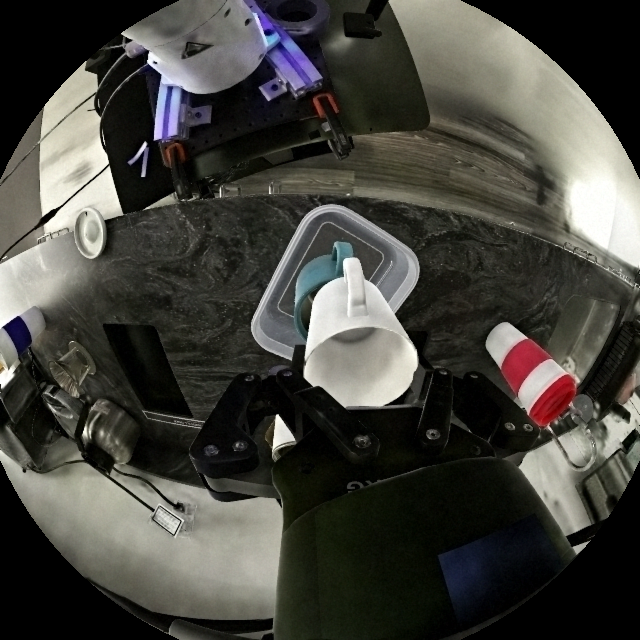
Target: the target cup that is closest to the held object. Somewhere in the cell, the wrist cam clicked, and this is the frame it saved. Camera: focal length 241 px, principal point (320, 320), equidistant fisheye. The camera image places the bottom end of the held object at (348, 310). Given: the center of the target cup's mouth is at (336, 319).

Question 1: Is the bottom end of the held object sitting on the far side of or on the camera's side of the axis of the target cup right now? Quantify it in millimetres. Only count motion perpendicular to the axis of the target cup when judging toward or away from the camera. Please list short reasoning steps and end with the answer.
Leading end at (348, 310), target cup at (336, 319)
Gap along the axis ≈ 10.3 mm
Pushed straight in, it lands at (347, 305)
Its miss has a component of 11.1 px towards the camera
Scale that way ≈ 0.93 px/mm
Offset = 11.1 / 0.93 = 11.9 mm
Final answer: Camera's side, 11.9 mm
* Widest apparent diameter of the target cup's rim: 78 px
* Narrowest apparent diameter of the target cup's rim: 67 px
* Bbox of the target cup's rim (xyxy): [297, 282, 375, 349]
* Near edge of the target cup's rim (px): (327, 283)
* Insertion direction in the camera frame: [-0.03, -0.51, 0.86]
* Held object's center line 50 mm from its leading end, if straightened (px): (357, 343)
